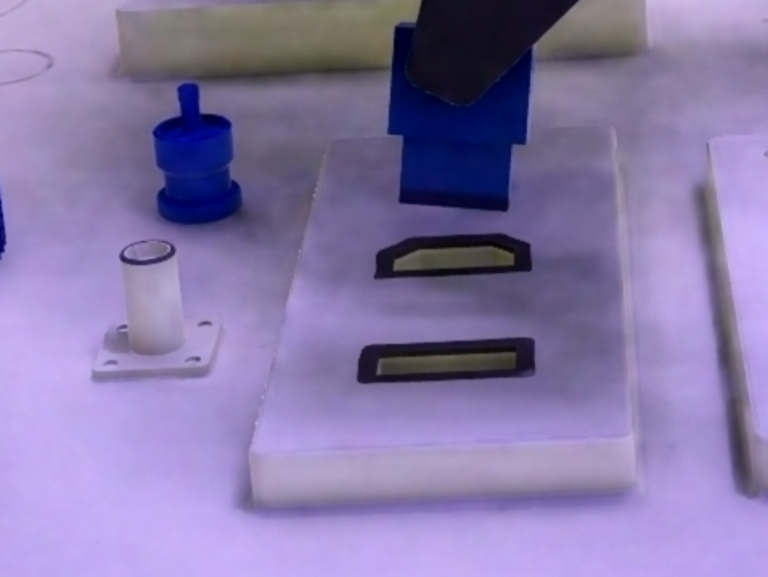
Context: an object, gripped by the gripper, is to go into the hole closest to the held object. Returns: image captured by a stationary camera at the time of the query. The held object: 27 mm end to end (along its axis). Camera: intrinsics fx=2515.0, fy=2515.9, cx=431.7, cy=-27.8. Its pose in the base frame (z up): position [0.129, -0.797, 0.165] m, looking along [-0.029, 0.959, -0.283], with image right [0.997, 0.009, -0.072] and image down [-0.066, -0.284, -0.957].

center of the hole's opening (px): (454, 255)
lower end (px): (454, 204)
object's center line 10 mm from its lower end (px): (459, 138)
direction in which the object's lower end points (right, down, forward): [-0.07, 1.00, 0.05]
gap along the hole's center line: 8 mm
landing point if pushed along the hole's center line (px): (458, 254)
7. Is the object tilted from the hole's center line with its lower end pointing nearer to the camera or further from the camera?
nearer
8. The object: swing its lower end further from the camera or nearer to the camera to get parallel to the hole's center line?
further
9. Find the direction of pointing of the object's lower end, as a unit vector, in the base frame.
[-0.13, -0.24, -0.96]
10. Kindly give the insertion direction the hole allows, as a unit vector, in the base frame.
[0.00, 0.00, -1.00]
